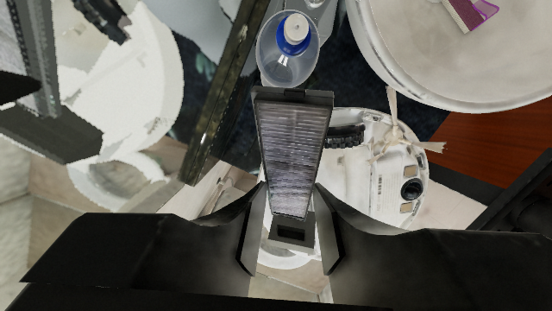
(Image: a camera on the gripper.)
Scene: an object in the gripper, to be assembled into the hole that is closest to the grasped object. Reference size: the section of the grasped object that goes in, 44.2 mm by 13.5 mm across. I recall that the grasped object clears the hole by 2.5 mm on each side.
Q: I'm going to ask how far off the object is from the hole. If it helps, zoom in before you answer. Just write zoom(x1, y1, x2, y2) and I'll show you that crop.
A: zoom(150, 70, 360, 280)
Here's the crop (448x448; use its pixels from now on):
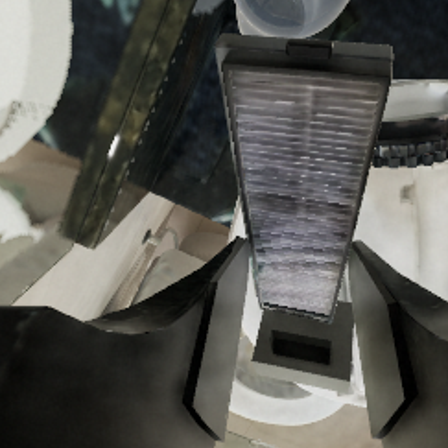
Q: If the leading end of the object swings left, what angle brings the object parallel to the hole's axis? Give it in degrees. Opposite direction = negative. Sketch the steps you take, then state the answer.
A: Leading end at (293, 305)
50 mm back along its center line: (294, 259)
If it were straight, that would be at (287, 259)
The difference has a component of 6.5 px right
At about 2.19 px/mm, that's 6.5 / 2.19 = 3.0 mm
Its rear end leans asin(3.0 / 50) = 3° that way, so its leading end points left
=> -3
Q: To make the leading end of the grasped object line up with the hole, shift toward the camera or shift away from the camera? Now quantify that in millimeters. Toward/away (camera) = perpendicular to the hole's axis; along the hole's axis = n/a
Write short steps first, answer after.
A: Leading end at (293, 305), hole at (299, 346)
Gap along the axis ≈ 103.2 mm
Pushed straight in, it lands at (299, 360)
Its miss has a component of 13.7 px toward the camera
Scale that way ≈ 1.36 px/mm
Offset = 13.7 / 1.36 = 10.1 mm
=> away, 10.1 mm
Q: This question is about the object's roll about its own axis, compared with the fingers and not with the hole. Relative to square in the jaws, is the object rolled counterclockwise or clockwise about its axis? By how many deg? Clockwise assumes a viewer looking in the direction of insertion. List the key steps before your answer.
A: Across its leading end, its midline runs from (255, 297) to (332, 313)
Square in the fingers, that would run from (254, 303) to (332, 306)
So it's rolled about 10° clockwise
=> clockwise, 10 degrees
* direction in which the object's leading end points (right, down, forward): [0.04, 0.67, 0.74]
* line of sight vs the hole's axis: 17 degrees
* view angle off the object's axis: 23 degrees
